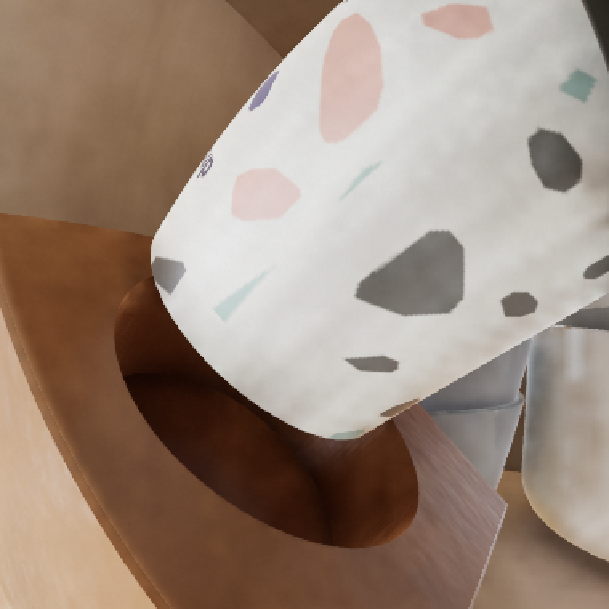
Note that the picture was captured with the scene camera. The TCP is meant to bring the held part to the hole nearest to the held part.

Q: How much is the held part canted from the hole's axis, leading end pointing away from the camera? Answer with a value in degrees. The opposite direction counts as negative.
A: 2
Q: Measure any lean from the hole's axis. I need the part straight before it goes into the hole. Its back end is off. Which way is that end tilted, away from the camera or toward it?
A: Toward the camera.
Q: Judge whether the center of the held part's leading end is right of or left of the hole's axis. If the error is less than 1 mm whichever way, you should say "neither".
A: left
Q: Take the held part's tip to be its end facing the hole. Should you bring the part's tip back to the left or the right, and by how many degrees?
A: The right, 6°
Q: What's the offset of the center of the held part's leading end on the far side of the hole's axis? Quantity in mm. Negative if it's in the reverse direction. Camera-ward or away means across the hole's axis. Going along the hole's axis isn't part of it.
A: 9
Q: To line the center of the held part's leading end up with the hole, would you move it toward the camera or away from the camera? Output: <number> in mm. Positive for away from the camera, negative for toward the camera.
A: -9
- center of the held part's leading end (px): (274, 319)
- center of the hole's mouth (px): (286, 388)
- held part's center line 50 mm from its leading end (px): (470, 150)
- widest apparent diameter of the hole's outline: 366 px
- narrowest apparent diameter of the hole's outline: 185 px
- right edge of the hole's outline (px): (419, 492)
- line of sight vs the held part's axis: 67 degrees
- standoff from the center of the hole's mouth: 6 mm
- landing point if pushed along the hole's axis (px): (258, 339)
